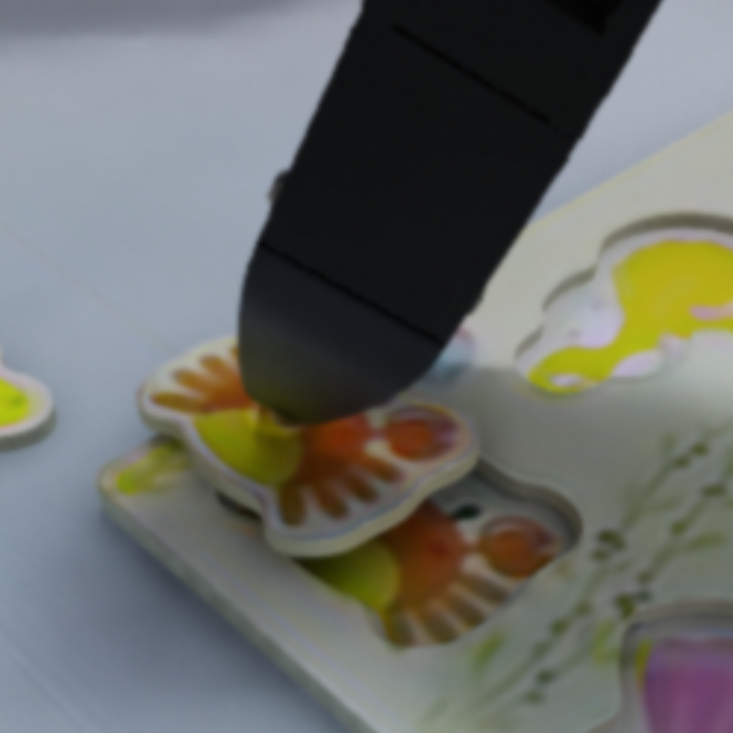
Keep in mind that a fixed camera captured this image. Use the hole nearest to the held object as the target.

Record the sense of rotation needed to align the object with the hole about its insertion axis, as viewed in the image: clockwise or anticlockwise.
anticlockwise
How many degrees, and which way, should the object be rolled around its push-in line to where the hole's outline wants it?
2° counterclockwise.
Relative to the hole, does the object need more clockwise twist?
No.
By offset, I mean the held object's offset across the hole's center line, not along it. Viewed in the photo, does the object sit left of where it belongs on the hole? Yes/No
Yes
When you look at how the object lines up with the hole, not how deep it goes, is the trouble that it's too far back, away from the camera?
Yes
